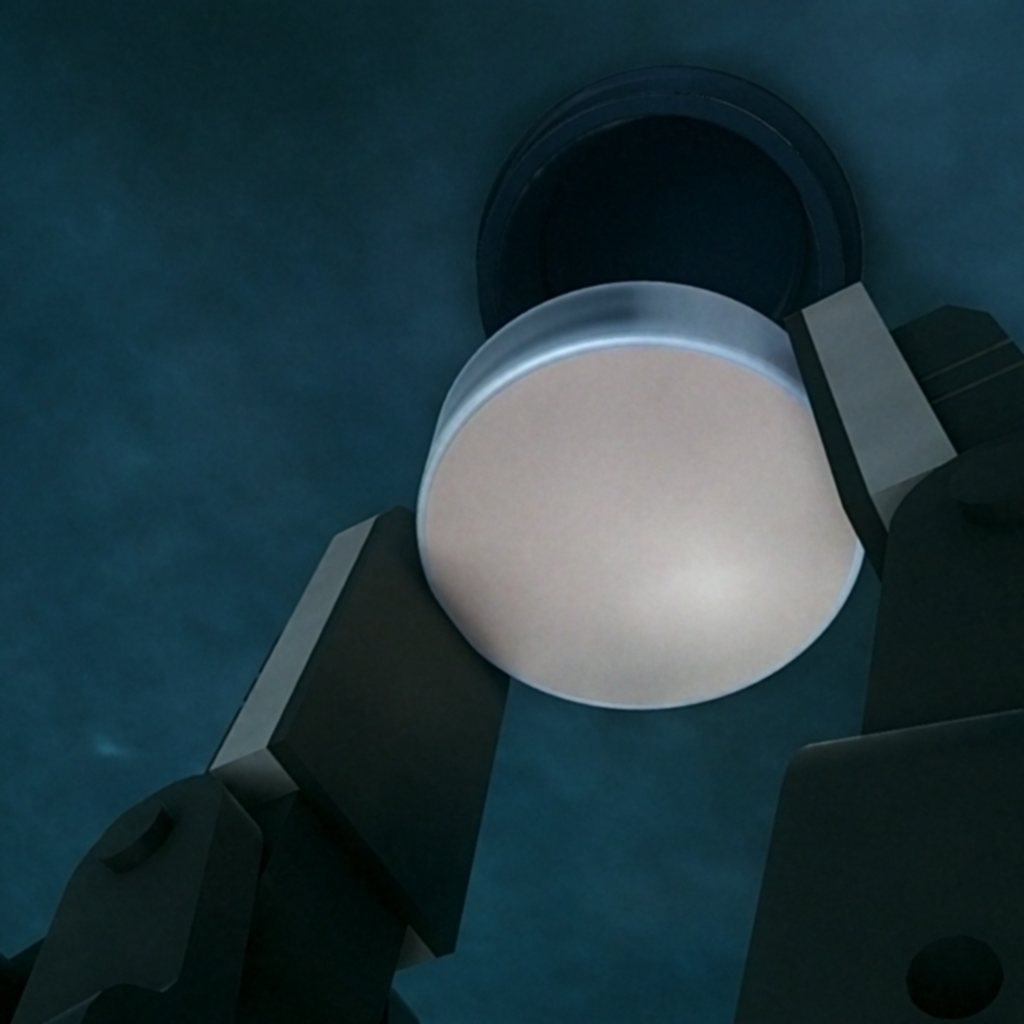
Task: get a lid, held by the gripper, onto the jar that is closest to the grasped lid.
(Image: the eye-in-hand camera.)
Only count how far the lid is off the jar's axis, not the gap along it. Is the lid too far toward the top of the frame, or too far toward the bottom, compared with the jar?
Too far toward the bottom
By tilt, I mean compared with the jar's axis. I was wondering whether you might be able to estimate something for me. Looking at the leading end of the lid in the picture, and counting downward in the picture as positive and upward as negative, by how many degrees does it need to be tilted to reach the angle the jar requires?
+12°
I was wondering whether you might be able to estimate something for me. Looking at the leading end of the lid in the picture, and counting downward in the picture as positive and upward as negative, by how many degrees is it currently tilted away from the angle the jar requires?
-12°
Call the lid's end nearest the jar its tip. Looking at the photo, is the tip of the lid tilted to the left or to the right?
To the left.
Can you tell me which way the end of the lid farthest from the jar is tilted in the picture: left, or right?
Right
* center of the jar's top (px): [653, 287]
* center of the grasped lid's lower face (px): [635, 475]
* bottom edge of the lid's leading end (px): [627, 635]
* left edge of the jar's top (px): [474, 281]
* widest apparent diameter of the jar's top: 374 px
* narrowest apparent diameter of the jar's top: 360 px
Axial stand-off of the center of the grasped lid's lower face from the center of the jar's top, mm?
Can't tell exactly when looking along the axis: roughly 0 to 11 mm. A side view would settle it.
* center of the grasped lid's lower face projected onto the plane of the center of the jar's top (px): [642, 454]
